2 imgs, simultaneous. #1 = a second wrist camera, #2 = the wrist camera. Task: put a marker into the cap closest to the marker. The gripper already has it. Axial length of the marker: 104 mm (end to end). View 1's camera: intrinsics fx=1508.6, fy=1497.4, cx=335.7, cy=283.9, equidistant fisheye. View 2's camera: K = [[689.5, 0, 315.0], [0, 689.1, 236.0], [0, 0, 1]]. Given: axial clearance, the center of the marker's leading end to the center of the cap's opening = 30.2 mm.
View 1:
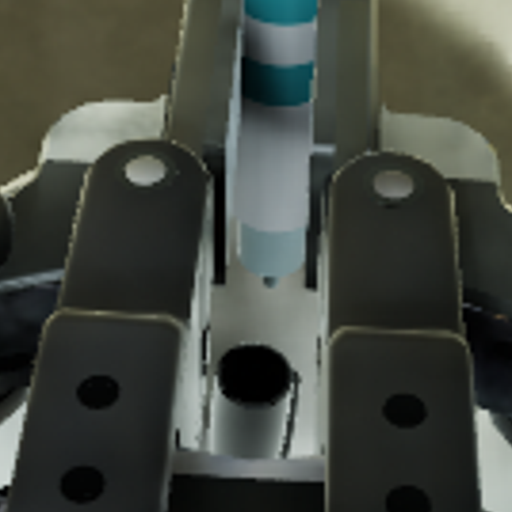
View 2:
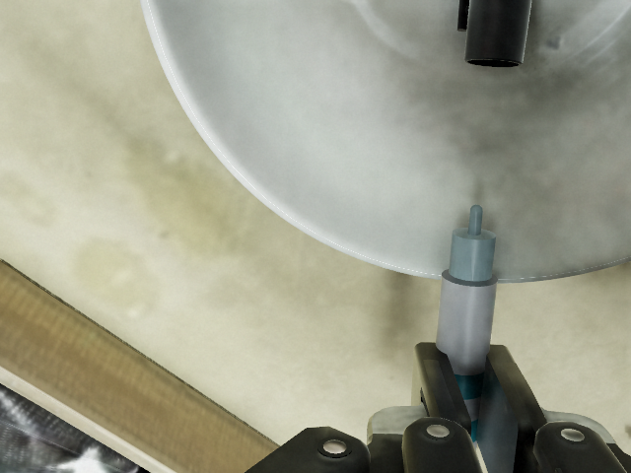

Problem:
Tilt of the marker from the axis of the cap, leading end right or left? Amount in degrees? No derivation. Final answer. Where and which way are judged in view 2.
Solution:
left, 1°
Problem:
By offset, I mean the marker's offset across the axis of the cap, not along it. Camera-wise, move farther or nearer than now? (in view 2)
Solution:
Farther
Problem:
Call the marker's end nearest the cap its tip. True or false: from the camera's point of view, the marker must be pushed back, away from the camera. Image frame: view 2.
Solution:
True
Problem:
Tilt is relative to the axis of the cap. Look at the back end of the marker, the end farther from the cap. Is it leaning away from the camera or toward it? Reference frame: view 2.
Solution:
Away
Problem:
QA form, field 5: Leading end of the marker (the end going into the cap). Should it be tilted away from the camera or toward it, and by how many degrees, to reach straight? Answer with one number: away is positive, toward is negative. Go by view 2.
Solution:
10°
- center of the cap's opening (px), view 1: [254, 374]
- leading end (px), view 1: [270, 285]
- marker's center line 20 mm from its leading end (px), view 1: [274, 181]
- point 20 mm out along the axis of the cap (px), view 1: [263, 306]
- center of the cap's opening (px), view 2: [492, 63]
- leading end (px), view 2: [476, 204]
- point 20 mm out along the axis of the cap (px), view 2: [481, 156]
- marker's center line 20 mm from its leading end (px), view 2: [468, 290]
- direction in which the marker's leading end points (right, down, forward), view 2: [0.03, -0.96, -0.29]
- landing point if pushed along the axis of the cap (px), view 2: [493, 61]
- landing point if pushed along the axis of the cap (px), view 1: [256, 390]
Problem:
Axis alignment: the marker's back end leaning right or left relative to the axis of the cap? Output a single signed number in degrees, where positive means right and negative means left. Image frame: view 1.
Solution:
-4
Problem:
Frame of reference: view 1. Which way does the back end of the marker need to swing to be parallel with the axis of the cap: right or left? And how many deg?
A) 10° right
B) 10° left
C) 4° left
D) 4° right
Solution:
D
